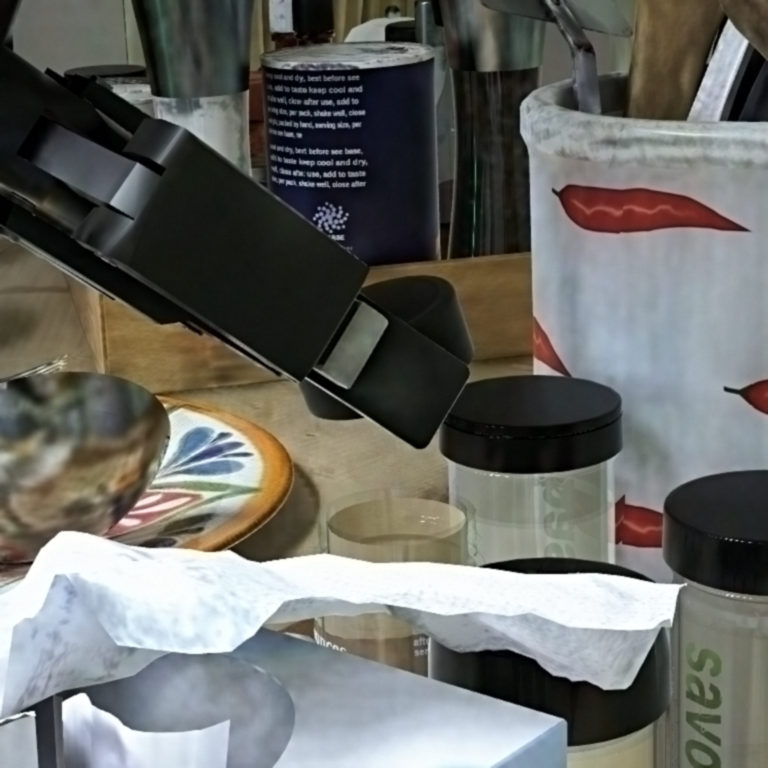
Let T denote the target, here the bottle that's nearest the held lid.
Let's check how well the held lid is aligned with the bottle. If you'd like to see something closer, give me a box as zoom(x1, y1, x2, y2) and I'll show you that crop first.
zoom(280, 320, 570, 610)
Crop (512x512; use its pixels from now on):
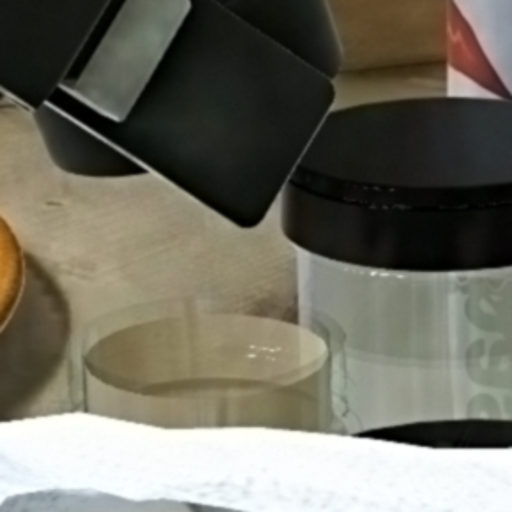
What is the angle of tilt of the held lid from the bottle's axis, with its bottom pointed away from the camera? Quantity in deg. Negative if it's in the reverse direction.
6
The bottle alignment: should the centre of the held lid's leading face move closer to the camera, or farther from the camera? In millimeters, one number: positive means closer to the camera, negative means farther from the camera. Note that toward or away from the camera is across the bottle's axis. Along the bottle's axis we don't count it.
-0.1
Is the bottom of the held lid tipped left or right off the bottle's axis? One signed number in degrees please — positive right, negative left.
17
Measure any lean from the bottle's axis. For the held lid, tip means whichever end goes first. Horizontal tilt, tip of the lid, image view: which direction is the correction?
Left
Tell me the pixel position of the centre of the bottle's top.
(206, 341)
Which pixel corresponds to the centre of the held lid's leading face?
(195, 101)
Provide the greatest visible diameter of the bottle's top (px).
278
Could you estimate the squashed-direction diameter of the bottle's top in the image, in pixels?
94
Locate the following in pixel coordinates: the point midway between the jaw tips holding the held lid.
(216, 128)
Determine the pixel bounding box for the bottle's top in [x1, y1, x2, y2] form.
[66, 295, 343, 390]
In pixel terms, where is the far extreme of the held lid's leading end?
(189, 47)
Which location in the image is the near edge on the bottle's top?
(207, 391)
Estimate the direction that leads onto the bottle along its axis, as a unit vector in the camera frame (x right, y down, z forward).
[0.04, 0.96, 0.28]
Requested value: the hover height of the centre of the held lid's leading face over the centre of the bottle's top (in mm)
33.1
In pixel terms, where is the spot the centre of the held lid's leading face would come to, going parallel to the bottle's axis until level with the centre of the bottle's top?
(205, 341)
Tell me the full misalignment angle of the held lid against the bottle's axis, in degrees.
18
